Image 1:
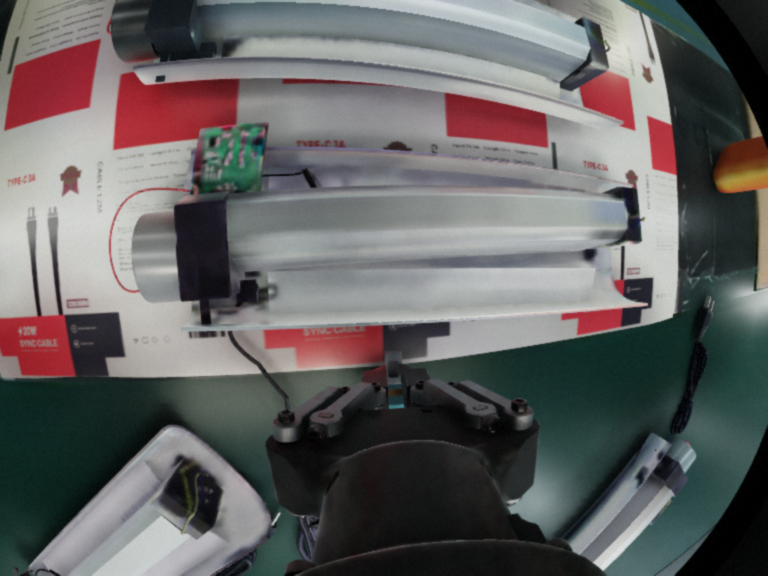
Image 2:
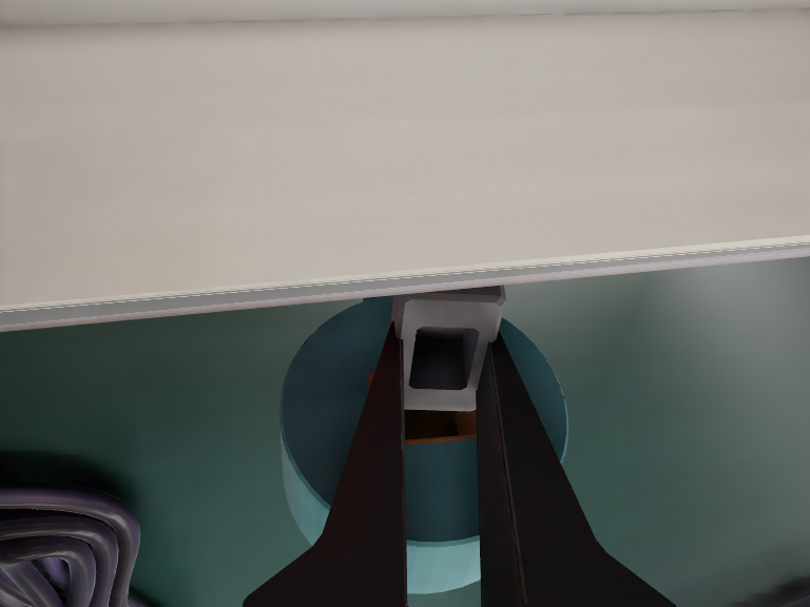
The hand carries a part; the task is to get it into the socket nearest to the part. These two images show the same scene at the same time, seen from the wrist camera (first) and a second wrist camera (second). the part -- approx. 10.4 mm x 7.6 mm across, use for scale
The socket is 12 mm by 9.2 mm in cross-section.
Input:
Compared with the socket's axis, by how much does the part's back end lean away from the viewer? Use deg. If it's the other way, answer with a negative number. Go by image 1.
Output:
+4
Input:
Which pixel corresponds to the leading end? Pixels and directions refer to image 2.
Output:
[431, 385]
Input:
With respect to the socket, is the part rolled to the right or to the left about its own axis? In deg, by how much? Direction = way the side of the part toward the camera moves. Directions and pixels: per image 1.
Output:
7° left
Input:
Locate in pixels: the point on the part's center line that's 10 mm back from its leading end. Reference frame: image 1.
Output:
[393, 367]
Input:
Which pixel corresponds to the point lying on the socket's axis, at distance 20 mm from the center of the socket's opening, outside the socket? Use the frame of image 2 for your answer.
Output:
[445, 309]
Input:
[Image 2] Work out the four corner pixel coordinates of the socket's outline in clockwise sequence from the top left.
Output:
[373, 377], [466, 370], [479, 433], [382, 442]
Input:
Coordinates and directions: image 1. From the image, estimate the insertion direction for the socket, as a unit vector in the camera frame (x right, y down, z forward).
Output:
[0.03, 0.99, 0.14]
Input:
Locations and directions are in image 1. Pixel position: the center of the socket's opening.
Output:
[393, 392]
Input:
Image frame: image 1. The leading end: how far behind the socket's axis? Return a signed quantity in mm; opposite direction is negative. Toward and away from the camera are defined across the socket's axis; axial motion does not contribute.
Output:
-2
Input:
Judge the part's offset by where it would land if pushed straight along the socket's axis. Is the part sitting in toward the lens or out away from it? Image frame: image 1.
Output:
in
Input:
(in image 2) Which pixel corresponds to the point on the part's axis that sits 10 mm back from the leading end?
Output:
[441, 330]
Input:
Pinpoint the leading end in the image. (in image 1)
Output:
[393, 382]
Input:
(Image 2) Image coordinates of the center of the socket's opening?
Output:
[425, 405]
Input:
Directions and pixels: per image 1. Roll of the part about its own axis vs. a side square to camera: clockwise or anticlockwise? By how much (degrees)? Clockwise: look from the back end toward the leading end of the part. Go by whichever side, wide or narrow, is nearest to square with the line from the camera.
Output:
Can't tell exactly from this view: somewhere between 15° clockwise and 14° anticlockwise. I'd look again from closer, or from another side.
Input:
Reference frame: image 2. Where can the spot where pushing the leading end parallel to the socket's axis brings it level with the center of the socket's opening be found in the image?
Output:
[424, 418]
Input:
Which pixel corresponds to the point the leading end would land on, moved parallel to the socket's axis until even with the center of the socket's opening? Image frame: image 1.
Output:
[393, 393]
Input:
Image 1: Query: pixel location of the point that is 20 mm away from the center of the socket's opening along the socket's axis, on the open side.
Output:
[393, 363]
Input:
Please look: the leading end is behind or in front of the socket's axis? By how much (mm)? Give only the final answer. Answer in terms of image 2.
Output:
2 mm in front
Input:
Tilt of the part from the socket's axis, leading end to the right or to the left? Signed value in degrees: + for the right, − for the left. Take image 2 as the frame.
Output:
+1
